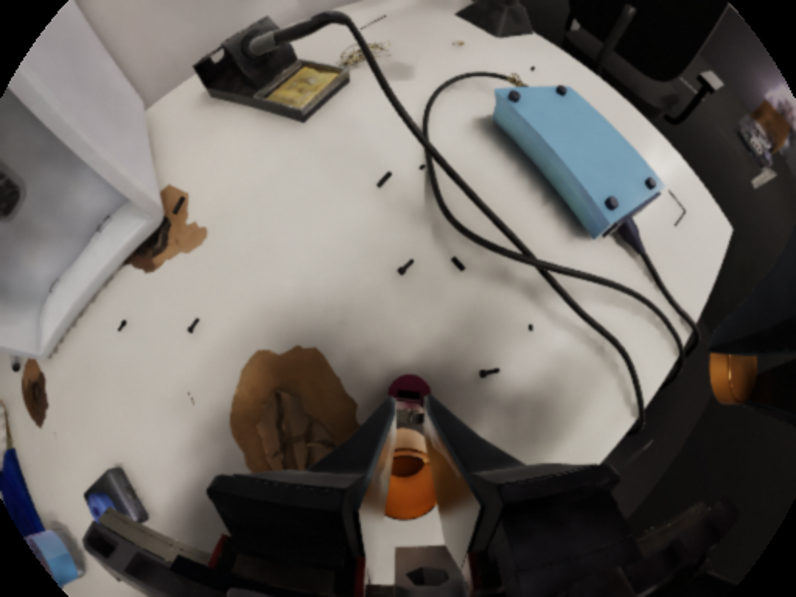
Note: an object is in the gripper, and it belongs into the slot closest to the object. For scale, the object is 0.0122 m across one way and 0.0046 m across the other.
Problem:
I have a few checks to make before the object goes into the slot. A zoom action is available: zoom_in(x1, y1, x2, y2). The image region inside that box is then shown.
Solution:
zoom_in(310, 340, 470, 500)
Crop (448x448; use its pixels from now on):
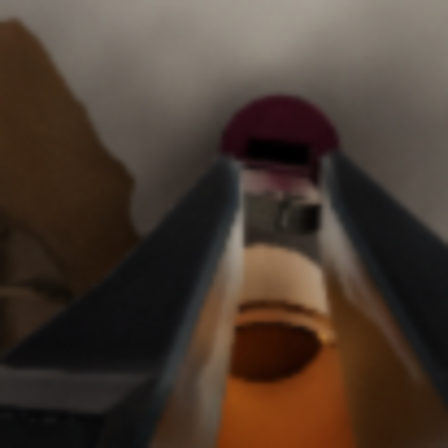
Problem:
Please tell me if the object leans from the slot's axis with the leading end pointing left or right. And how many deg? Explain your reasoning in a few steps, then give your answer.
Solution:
Leading end at (272, 184)
30 mm back along its center line: (280, 207)
If it were straight, that would be at (278, 203)
The difference has a component of 2.2 px right
At about 6.78 px/mm, that's 2.2 / 6.78 = 0.3 mm
Its back end leans asin(0.3 / 30) = 1° that way, so its leading end points left
=> left, 1°
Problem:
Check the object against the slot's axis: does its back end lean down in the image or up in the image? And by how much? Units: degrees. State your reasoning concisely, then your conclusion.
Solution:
Leading end at (272, 184)
30 mm back along its center line: (280, 207)
If it were straight, that would be at (278, 203)
The difference has a component of 3.7 px down in the image
At about 6.58 px/mm, that's 3.7 / 6.58 = 0.6 mm
Its back end leans asin(0.6 / 30) = 1° that way, so its leading end points up in the image
=> down, 1°
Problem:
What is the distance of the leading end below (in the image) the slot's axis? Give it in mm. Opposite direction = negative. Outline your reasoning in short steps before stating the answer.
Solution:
Leading end at (272, 184), slot at (280, 154)
Gap along the axis ≈ 1.7 mm
Pushed straight in, it lands at (272, 183)
Its miss has a component of 28.8 px down in the image
Scale that way ≈ 5.32 px/mm
Offset = 28.8 / 5.32 = 5.4 mm
=> 5.4
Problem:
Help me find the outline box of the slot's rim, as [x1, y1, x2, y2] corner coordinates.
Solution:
[243, 136, 316, 173]
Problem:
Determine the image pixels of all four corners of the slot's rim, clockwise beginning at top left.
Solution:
(247, 136), (316, 145), (312, 173), (243, 164)
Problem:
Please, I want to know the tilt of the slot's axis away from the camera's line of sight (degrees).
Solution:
4°
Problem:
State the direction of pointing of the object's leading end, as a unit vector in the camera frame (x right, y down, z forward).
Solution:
[-0.01, 0.24, 0.97]
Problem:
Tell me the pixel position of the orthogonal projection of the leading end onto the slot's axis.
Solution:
(280, 155)
